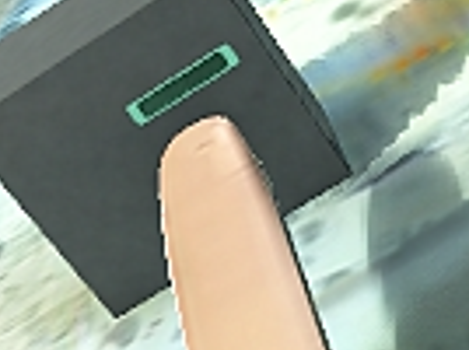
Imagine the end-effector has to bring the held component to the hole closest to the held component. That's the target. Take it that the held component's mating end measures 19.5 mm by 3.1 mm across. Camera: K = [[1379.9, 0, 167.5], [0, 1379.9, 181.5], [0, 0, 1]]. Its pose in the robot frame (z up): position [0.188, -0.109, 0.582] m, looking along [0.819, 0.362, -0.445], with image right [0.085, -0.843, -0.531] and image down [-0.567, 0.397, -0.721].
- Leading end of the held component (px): (195, 132)
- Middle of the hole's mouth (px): (182, 85)
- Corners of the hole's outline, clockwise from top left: (135, 104), (219, 50), (230, 65), (146, 119)
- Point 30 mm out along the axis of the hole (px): (199, 151)
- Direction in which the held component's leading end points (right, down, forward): [-0.12, -0.51, 0.85]
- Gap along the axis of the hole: 17 mm
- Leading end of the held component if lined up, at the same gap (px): (191, 121)
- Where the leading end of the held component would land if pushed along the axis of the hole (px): (186, 95)
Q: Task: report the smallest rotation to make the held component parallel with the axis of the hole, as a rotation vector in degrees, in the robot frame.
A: [-1, 3, 0]
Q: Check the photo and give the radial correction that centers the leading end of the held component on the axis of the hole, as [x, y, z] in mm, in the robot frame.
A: [0.1, -0.6, 2.3]
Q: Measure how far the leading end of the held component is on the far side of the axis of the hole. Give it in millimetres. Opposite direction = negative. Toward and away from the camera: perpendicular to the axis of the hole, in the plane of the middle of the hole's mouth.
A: 2
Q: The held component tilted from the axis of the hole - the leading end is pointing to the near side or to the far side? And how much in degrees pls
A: Near side, 3°
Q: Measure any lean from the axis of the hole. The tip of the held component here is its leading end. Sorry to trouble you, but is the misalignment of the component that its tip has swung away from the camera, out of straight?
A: No
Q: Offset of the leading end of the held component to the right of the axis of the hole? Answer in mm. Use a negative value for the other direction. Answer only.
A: 0
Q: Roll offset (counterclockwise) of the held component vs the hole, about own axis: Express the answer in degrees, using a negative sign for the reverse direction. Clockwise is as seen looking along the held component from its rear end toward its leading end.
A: -2
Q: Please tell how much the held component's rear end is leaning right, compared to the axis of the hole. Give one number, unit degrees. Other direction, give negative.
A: 1
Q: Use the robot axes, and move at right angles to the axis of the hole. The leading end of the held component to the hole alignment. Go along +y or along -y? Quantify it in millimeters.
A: -y, 1 mm
